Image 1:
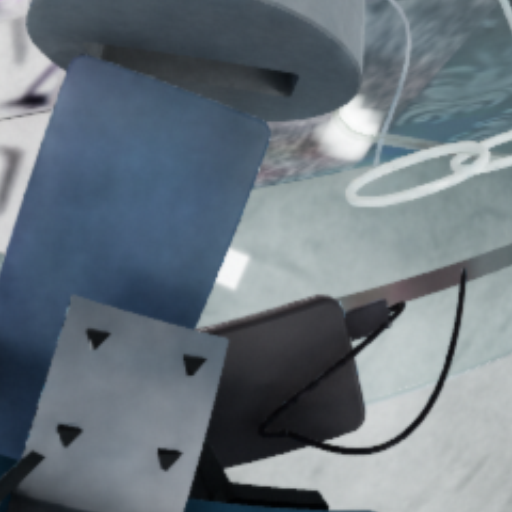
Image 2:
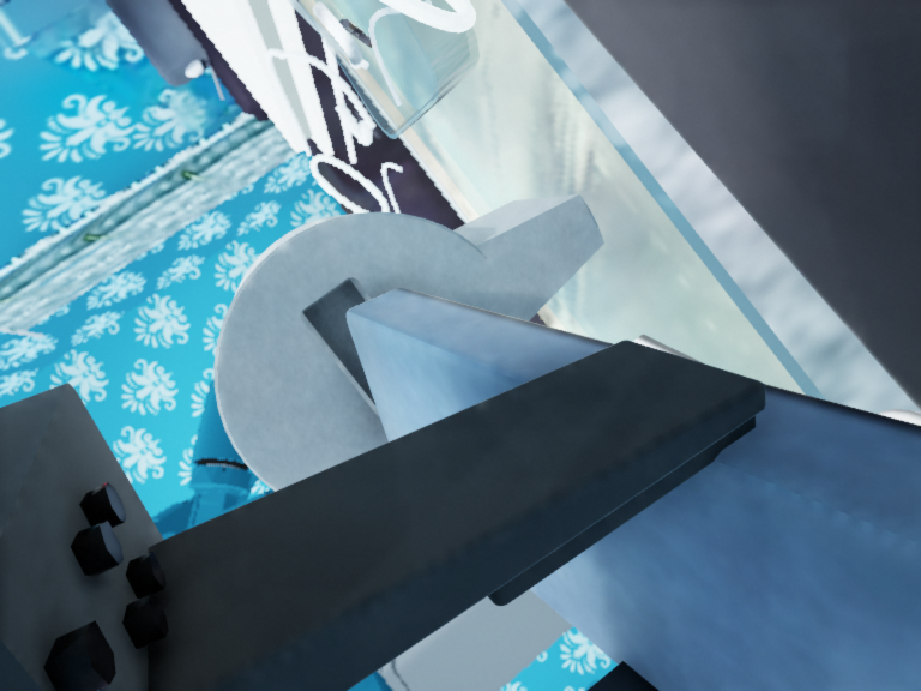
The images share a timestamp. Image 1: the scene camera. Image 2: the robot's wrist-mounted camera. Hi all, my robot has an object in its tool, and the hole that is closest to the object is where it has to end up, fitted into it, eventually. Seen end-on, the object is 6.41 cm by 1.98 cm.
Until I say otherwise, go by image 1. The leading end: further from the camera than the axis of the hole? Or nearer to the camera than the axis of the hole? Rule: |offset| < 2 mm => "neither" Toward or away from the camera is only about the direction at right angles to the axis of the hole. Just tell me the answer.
neither
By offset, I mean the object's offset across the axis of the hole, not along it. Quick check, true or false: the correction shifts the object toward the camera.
True
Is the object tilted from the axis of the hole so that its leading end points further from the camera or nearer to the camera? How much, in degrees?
13° nearer
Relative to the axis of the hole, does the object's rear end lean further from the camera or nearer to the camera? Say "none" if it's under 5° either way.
Further
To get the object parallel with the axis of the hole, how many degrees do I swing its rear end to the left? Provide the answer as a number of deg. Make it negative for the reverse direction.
-8
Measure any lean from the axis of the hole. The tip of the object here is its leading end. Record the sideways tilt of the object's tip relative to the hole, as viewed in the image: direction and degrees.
Right, 8°
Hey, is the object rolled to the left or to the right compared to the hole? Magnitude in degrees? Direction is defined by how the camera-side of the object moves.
16° right
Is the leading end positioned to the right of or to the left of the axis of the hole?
Left
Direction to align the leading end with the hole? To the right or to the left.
Right
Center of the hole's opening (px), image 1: (190, 69)
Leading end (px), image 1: (174, 87)
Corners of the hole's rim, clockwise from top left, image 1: (81, 41), (300, 74), (289, 98), (97, 67)
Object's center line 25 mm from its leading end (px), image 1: (146, 164)
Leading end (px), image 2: (398, 387)
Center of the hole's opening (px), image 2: (385, 374)
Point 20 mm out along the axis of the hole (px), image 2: (399, 391)
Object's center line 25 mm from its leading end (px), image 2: (440, 410)
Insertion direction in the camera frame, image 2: [-0.32, -0.21, 0.92]
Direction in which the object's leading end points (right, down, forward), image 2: [-0.56, -0.21, 0.80]
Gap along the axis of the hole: 6.5 mm
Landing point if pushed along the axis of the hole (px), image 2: (394, 381)
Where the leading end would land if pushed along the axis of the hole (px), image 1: (177, 68)
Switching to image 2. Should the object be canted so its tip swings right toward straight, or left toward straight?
Right
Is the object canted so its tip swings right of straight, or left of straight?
Left
